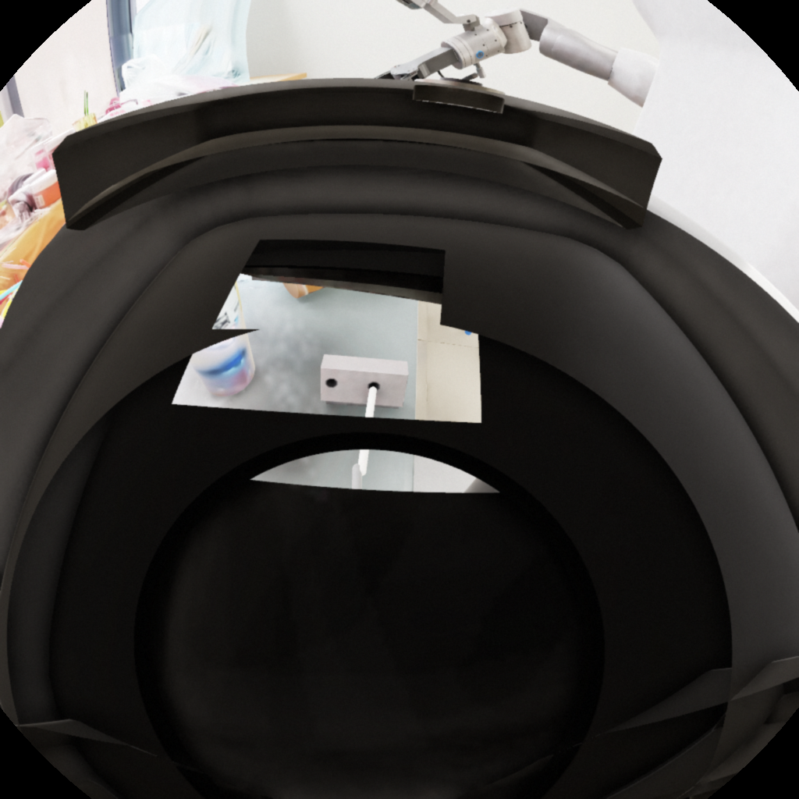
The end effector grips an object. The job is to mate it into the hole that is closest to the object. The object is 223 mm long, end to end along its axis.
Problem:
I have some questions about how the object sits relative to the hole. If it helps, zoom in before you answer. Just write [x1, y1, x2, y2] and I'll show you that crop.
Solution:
[320, 340, 420, 440]
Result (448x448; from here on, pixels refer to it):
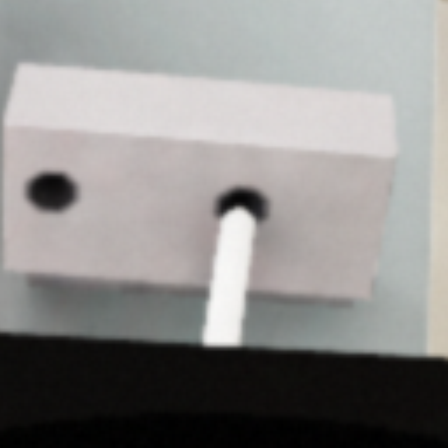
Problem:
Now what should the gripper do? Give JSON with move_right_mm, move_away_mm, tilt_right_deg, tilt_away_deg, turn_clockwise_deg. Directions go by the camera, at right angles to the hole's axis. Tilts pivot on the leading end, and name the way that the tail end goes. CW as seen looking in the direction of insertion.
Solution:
{"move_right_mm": 0.6, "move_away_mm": 0.0, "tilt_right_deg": 0, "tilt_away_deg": -1, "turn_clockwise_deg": 0}
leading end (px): [238, 215]
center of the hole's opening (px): [242, 207]
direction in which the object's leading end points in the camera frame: [-0.03, -0.64, 0.77]
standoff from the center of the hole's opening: 0.24 cm
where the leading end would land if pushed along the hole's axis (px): [238, 207]
